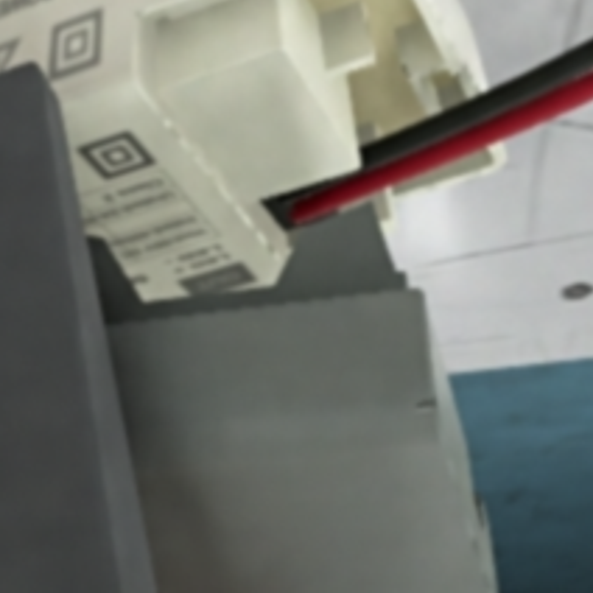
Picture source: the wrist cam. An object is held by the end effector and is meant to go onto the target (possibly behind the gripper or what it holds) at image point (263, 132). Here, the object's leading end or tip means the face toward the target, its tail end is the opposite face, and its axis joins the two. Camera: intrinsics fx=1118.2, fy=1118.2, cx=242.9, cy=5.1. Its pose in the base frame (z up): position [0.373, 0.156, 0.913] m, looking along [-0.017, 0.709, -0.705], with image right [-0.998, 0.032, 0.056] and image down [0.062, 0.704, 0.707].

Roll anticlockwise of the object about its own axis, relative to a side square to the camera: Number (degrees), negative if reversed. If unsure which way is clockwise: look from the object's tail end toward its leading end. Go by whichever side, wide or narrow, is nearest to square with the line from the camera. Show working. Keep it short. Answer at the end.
Across its leading end, its midline runs from [150, 349] to [412, 319]
Square to the camera, that would run from [144, 334] to [413, 334]
So it's rolled about 13° anticlockwise
=> +13
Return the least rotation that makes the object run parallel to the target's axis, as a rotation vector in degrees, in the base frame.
[0, -4, 0]
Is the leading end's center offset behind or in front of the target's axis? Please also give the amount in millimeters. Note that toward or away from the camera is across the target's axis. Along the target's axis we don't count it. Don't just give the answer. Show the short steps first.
Leading end at [278, 334], target at [263, 132]
Gap along the axis ≈ 20.4 mm
Pushed straight on, it lands at [261, 136]
Its miss has a component of 3.7 px away from the viewer
Scale that way ≈ 6.63 px/mm
Offset = 3.7 / 6.63 = 0.6 mm
=> behind, 0.6 mm
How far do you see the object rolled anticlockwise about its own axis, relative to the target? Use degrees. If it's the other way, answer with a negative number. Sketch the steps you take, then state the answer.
Across its leading end, its midline runs from [150, 349] to [412, 319]
Matched to the target, that would run from [160, 360] to [405, 306]
So it's rolled about 11° clockwise
=> -11
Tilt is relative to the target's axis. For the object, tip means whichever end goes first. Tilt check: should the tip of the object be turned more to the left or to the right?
left
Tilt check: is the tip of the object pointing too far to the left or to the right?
right
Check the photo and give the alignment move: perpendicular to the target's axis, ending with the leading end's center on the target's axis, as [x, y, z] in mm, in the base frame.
[-0.2, -0.6, 0.0]
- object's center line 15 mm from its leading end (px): [280, 526]
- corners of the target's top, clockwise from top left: [151, 93], [283, 45], [365, 167], [246, 205]
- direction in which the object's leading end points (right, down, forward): [0.01, -0.71, 0.70]
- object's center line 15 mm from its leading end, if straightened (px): [294, 525]
